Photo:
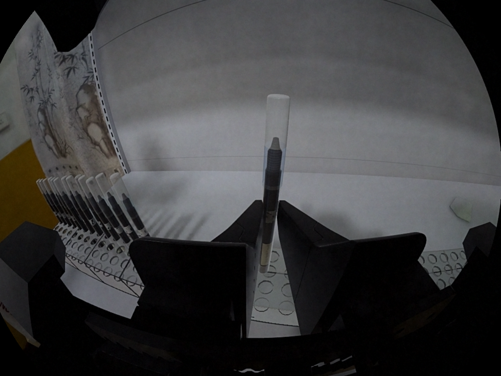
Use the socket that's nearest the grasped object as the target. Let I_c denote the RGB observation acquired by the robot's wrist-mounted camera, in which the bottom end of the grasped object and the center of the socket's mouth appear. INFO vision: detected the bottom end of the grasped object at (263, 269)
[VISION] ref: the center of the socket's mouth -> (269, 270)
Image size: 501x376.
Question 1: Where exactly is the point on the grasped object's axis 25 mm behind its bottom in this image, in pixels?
(265, 252)
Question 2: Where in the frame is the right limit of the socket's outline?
(276, 270)
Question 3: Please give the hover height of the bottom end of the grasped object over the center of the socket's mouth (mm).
1.9
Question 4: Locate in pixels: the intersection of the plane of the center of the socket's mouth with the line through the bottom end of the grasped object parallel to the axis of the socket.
(263, 270)
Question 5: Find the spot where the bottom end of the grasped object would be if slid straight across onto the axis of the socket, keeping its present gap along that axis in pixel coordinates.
(269, 269)
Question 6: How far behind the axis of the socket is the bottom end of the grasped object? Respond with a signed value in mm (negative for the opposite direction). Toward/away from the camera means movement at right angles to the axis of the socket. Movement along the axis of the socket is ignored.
1.1
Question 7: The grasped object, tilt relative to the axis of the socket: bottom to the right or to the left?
Left
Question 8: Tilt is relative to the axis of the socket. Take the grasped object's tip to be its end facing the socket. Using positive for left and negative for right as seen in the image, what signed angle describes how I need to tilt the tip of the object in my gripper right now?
-6°
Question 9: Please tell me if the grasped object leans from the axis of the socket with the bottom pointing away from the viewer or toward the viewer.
Away
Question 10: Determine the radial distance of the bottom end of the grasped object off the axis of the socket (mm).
5.1
